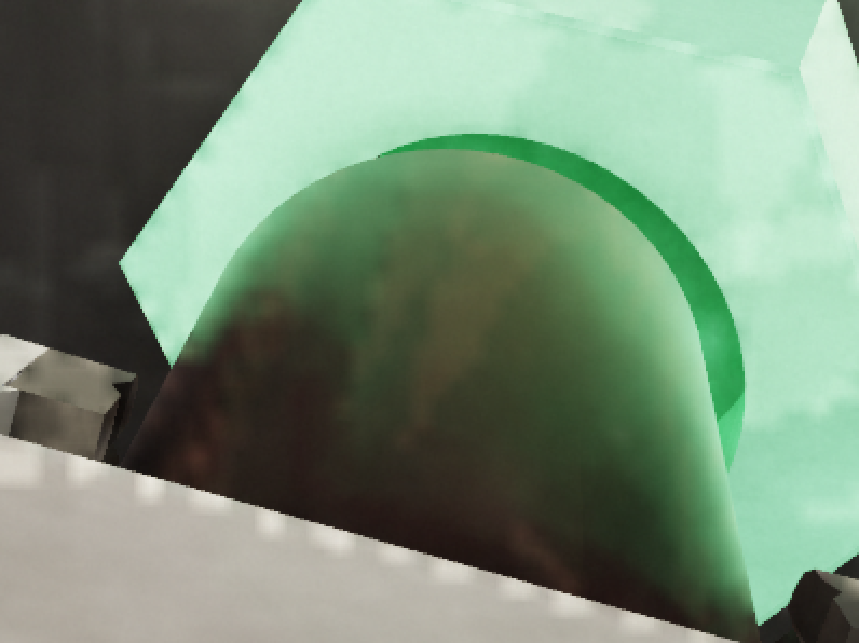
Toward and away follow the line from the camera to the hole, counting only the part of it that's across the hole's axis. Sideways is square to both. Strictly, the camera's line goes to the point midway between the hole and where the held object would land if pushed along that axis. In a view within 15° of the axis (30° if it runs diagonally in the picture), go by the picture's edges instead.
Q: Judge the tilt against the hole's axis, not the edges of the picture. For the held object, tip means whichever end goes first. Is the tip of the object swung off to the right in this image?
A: No.
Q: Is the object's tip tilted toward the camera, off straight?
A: No.
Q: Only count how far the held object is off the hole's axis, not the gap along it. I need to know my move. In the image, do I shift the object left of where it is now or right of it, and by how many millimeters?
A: Right of it, 5.0 mm
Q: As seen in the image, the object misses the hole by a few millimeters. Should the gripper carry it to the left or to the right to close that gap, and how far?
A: To the right, 5.0 mm
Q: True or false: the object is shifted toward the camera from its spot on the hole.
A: True
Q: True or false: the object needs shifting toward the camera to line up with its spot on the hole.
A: False
